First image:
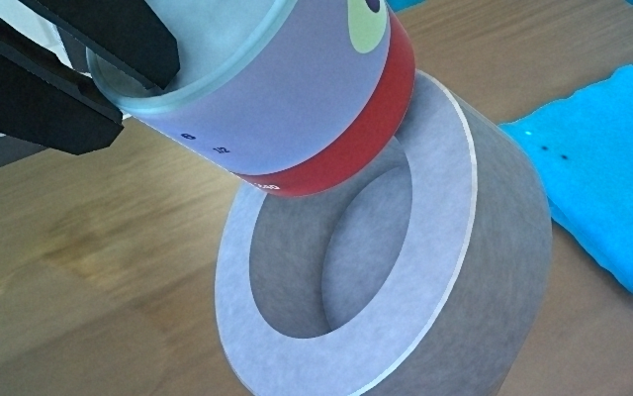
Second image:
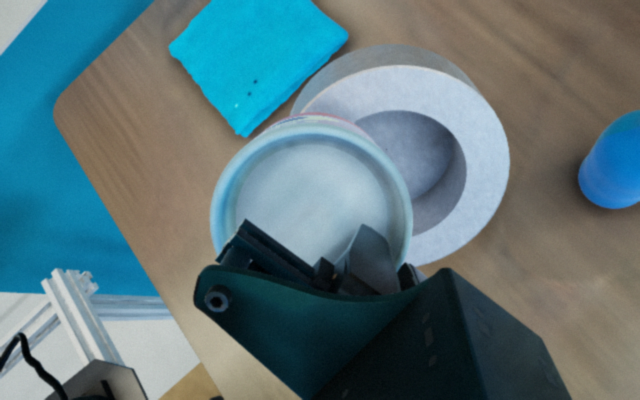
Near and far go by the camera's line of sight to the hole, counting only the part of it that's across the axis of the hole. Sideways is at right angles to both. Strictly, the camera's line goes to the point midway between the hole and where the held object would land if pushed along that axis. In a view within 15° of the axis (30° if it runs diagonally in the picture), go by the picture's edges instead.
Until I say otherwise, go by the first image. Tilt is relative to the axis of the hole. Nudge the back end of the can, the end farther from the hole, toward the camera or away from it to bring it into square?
Away from it

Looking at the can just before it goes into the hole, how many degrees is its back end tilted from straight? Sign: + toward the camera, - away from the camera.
+13.9°

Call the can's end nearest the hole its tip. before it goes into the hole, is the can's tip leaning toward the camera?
no

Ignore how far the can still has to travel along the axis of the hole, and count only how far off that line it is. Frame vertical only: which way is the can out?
Toward the top

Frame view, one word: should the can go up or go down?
down

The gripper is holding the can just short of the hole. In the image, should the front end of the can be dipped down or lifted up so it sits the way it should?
up

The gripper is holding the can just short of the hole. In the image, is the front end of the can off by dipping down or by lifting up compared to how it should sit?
down

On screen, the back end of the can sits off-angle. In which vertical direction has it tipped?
Up

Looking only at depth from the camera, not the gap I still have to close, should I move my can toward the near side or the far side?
Toward the near side.
